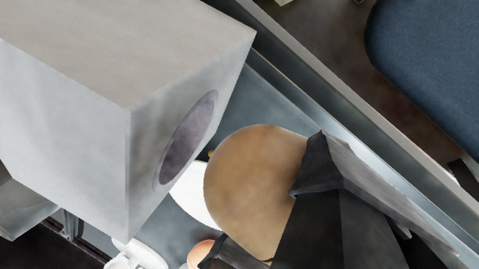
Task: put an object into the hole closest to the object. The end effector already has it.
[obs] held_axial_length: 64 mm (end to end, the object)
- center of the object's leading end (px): [208, 151]
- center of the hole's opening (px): [189, 142]
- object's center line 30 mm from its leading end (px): [280, 194]
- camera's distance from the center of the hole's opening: 10.3 cm
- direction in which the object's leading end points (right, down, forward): [-0.86, -0.51, 0.01]
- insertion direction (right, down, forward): [-0.87, -0.49, 0.04]
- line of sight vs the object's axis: 84°
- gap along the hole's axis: 13 mm
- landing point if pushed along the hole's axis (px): [176, 133]
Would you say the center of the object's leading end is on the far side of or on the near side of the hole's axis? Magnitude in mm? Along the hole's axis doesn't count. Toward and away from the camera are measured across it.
near side, 25 mm
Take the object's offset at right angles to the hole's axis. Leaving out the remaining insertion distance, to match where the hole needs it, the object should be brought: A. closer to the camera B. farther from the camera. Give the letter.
B
